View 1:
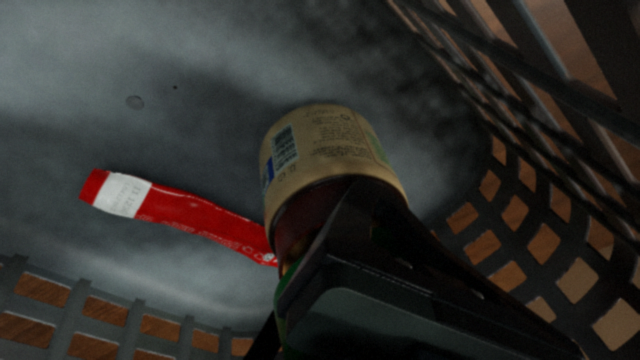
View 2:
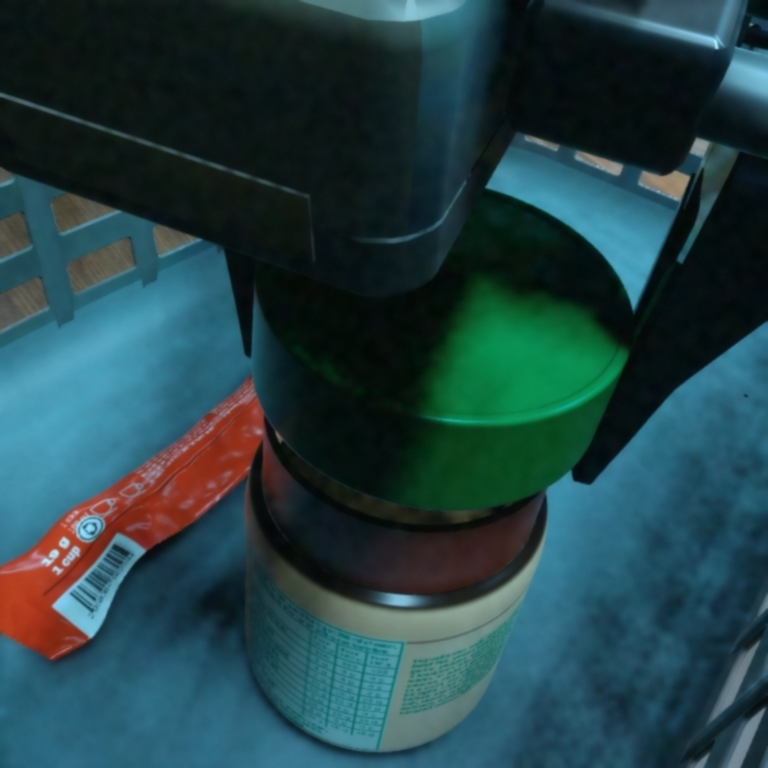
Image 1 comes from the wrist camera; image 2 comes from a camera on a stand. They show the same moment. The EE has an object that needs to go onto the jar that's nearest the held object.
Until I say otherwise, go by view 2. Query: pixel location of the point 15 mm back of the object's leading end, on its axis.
(441, 306)

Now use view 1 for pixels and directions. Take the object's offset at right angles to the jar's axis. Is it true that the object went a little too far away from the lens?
No

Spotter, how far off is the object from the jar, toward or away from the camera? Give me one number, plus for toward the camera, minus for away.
+0.9 mm

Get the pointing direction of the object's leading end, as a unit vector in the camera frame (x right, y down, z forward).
[-0.24, -0.61, 0.76]

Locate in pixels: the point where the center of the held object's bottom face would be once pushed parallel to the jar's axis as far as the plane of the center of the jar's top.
(350, 264)

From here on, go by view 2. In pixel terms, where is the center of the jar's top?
(413, 413)

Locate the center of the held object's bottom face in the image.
(427, 366)

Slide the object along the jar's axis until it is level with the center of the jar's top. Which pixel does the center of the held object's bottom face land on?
(418, 413)

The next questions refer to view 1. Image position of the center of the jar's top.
(350, 265)

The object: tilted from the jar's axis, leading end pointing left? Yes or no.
Yes

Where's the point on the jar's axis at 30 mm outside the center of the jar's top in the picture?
(369, 331)

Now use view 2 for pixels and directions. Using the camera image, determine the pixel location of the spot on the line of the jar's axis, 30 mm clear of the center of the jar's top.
(436, 289)

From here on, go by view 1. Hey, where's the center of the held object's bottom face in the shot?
(357, 288)
